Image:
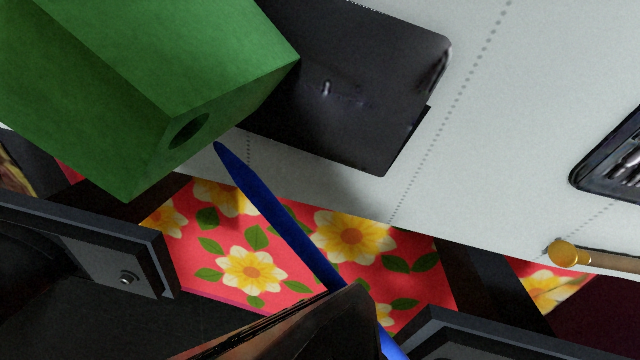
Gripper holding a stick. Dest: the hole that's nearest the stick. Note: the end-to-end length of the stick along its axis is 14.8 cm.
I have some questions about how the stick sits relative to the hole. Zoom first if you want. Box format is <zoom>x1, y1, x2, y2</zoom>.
<zoom>100, 70, 320, 290</zoom>
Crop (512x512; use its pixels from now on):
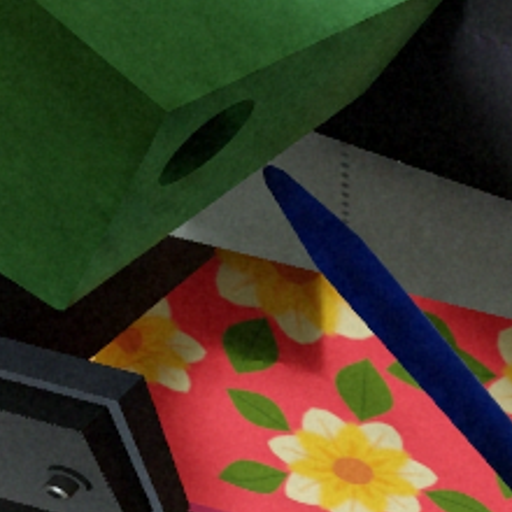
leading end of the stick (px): [266, 166]
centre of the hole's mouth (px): [209, 142]
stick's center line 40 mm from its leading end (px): [471, 409]
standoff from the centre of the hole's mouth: 4.0 mm
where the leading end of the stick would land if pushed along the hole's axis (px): [236, 141]
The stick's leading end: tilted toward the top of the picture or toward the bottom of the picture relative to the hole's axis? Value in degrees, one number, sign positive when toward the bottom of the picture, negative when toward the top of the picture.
-9
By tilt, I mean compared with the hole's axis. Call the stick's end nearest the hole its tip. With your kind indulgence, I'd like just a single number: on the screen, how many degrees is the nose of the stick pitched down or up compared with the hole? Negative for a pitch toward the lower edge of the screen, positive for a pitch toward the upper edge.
+9°
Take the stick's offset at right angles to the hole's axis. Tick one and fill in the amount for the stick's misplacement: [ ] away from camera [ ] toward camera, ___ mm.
Away from camera, 7.8 mm
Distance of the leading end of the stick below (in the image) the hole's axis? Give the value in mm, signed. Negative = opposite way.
-1.9
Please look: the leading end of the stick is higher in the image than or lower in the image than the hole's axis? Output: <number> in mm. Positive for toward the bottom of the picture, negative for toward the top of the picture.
-1.9
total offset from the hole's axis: 8.1 mm
